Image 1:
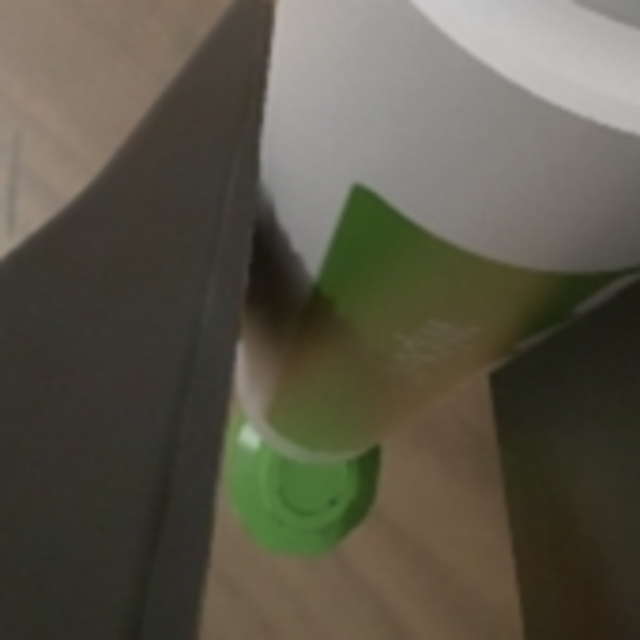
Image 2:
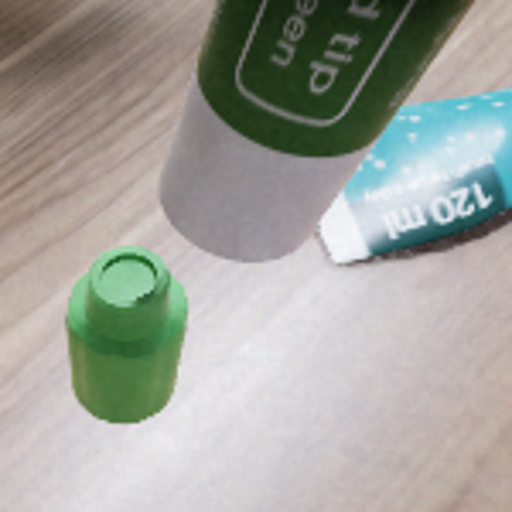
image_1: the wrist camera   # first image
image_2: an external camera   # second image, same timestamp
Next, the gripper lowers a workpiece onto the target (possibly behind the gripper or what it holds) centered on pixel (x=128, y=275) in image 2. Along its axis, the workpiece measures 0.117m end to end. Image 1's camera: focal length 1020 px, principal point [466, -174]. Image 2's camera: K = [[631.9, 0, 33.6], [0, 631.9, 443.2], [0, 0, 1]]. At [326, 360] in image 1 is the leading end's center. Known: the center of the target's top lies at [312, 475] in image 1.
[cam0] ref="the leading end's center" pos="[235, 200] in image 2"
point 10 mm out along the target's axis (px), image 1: [320, 490]
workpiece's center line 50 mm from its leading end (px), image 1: [405, 229]
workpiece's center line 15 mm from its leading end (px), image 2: [300, 71]
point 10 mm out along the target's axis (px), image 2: [131, 220]
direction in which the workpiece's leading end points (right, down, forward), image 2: [-0.07, 0.38, 0.92]
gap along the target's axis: 12.5 mm
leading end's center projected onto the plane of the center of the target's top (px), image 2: [216, 273]
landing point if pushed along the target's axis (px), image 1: [316, 355]
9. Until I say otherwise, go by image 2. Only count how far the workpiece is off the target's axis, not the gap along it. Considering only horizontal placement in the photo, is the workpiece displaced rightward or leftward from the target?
It's displaced rightward.
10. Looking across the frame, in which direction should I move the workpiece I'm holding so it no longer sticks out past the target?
To the left.
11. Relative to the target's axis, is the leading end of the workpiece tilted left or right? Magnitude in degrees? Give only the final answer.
left, 10°
